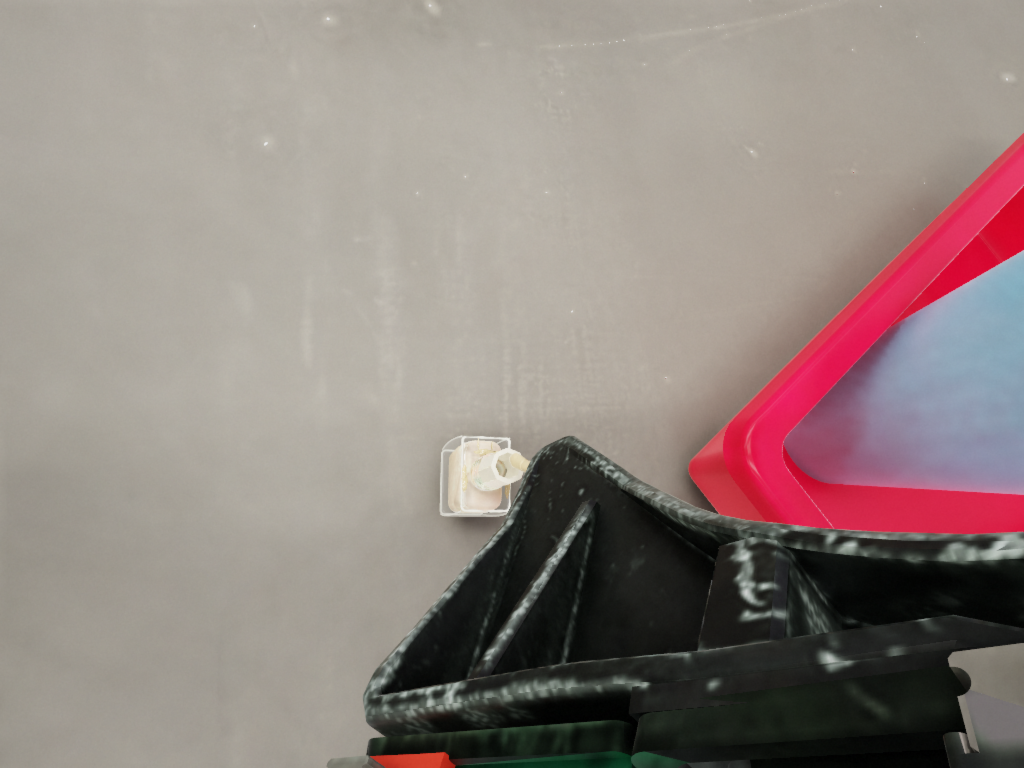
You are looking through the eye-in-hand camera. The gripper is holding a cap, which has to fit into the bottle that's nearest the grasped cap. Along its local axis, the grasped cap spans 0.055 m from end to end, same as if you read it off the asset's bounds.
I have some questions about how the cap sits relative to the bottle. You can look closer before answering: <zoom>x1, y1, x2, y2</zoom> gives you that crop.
<zoom>460, 410, 560, 510</zoom>
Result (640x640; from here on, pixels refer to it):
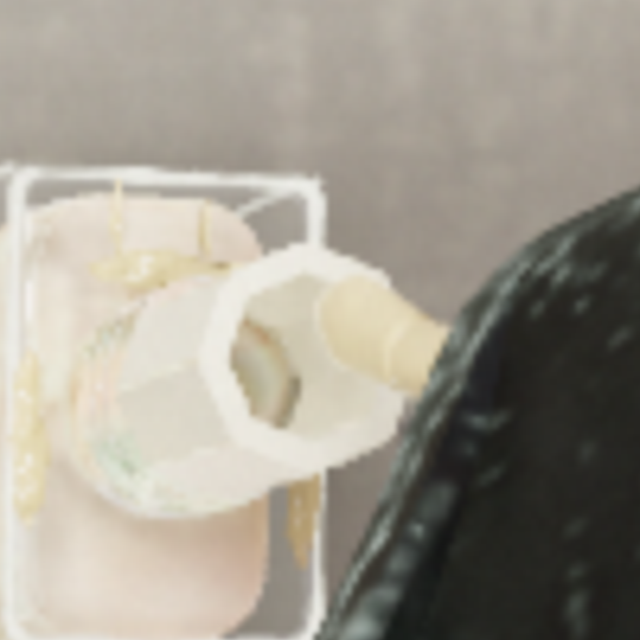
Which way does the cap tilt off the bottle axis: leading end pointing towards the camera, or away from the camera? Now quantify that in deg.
Towards, 0.4°
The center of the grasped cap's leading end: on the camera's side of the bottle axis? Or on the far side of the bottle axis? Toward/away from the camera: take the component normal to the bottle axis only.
Far side
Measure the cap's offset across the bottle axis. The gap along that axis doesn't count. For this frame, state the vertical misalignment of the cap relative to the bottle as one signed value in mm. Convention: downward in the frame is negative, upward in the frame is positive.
+1.8 mm
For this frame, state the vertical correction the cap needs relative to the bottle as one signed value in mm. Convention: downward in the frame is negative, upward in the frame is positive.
-1.8 mm
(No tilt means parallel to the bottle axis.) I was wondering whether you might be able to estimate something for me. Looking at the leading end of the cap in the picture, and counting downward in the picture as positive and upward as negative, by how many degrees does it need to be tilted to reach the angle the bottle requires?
+20.7°
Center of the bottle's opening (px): (309, 357)
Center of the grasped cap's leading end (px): (331, 309)
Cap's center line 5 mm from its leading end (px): (374, 333)
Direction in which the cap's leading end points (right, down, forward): [-0.41, -0.12, 0.91]
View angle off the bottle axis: 17.9°
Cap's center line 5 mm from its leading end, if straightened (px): (362, 297)
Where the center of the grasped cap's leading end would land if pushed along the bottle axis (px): (311, 317)
